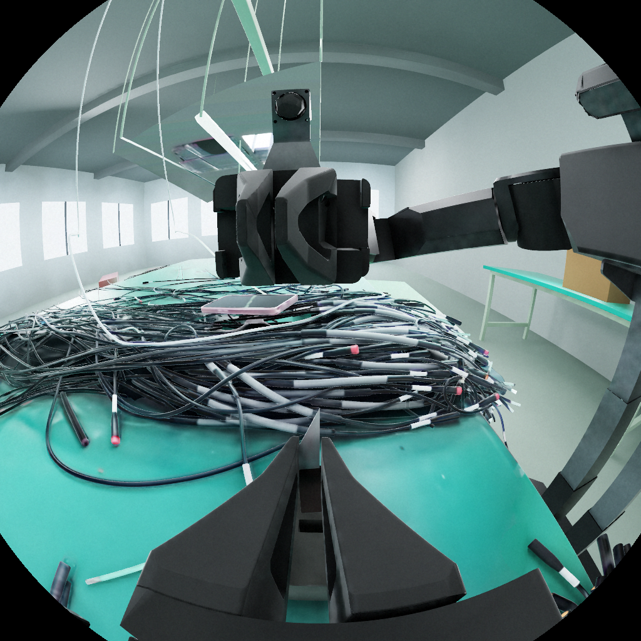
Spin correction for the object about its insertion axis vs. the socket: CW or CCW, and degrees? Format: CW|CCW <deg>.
CW 6.2
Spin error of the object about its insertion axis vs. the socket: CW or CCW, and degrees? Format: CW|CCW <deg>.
CCW 6.2
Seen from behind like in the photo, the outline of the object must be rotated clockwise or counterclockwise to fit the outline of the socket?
clockwise
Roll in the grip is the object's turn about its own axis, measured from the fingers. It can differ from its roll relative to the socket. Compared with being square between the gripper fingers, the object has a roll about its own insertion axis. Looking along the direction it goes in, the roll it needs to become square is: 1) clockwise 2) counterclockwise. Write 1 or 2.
1
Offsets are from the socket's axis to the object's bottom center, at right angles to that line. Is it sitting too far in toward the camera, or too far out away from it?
Too far out away from it
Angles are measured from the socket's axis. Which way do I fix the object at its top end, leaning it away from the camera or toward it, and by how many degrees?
Toward the camera, 2.5°
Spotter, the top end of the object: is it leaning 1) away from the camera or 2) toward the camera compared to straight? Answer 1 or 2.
1
